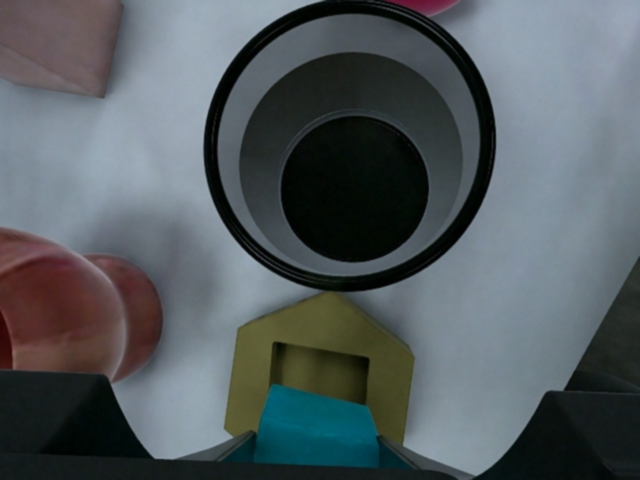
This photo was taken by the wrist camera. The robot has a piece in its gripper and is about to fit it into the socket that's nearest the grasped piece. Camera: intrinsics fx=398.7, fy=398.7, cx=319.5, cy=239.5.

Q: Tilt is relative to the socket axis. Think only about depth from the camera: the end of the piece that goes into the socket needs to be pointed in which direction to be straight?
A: Toward the camera

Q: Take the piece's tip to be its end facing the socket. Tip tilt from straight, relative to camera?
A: 4° away from the camera.

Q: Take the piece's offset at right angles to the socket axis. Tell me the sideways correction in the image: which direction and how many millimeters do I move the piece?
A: Left, 3.9 mm

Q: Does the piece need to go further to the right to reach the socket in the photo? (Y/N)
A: N

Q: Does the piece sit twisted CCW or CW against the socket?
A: It sits twisted 6° CW.

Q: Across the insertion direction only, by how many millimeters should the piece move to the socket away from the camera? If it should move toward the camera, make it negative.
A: -11.7 mm

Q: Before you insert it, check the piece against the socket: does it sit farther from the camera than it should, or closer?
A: Farther

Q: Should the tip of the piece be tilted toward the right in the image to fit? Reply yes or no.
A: yes
